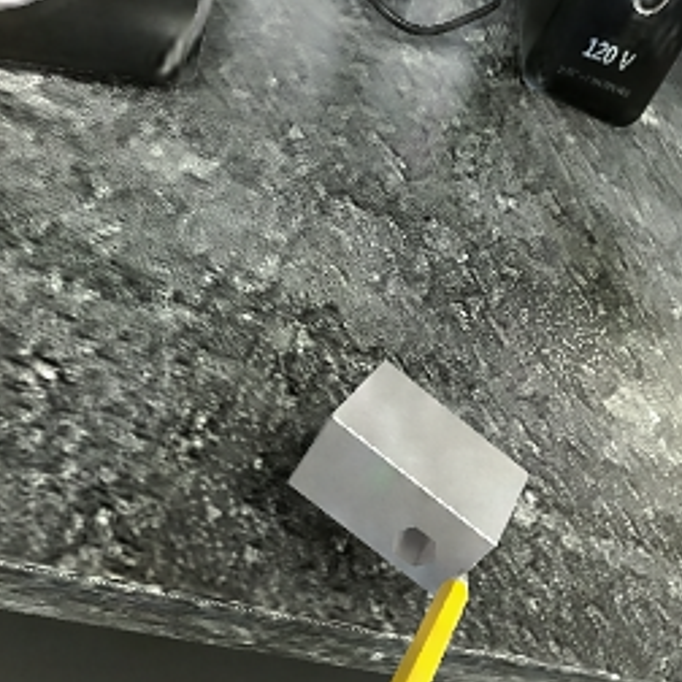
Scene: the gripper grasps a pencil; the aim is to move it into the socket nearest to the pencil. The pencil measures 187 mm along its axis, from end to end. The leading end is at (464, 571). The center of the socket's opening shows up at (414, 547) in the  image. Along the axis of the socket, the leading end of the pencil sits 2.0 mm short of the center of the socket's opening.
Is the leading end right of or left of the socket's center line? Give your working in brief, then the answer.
Leading end at (464, 571), socket at (414, 547)
Gap along the axis ≈ 2.0 mm
Pushed straight in, it lands at (466, 567)
Its miss has a component of 55.5 px right
Scale that way ≈ 3.73 px/mm
Offset = 55.5 / 3.73 = 14.9 mm
Answer: Right
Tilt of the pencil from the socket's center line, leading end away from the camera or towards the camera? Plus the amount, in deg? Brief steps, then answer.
If it were straight, the pencil would be seen about 42° from end-on
It's seen about 32° from end-on
Its tail end leans 42 - 32 = 10° towards the camera, so its leading end points away from the camera
Answer: 10 degrees away
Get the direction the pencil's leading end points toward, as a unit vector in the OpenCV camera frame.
[0.32, -0.41, 0.85]
